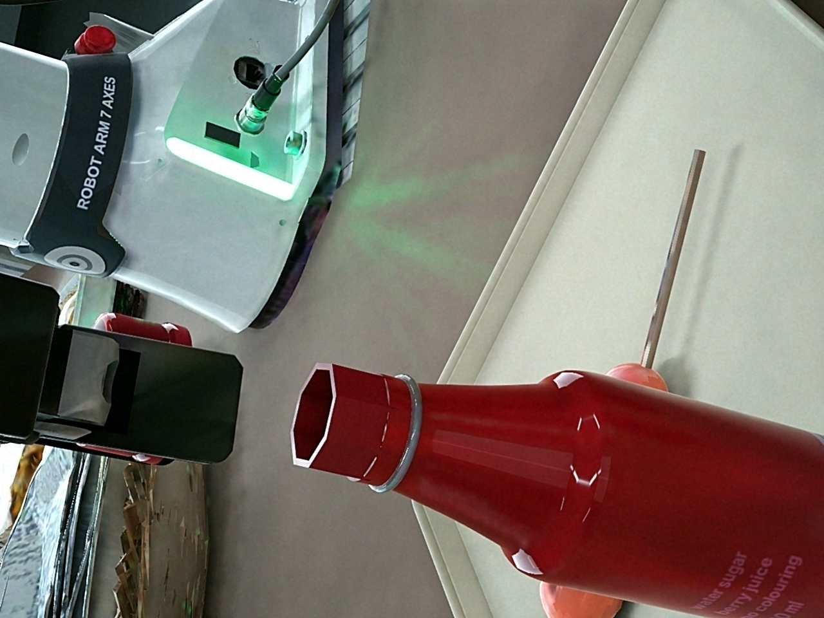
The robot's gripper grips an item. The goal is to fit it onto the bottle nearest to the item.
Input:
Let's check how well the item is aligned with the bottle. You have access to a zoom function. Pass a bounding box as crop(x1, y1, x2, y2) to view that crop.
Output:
crop(90, 240, 420, 570)
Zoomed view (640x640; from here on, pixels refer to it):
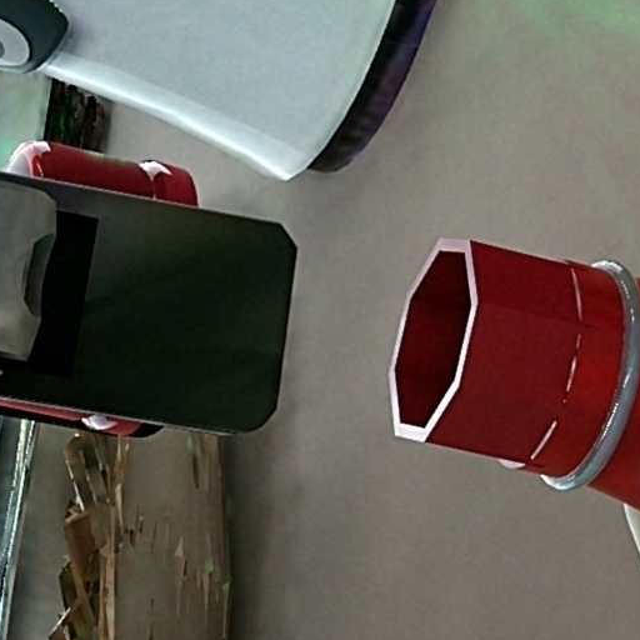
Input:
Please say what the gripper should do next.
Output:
Shift the item 2.9 mm toward the top of the picture and 3.3 mm to the near side. Then push it straight on.
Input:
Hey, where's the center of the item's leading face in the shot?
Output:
[151, 300]
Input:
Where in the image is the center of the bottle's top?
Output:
[432, 338]
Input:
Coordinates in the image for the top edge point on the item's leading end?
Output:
[181, 167]
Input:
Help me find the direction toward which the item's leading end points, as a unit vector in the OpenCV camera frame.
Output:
[0.90, 0.22, 0.39]
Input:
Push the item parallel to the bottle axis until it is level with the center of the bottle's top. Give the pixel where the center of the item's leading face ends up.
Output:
[416, 362]
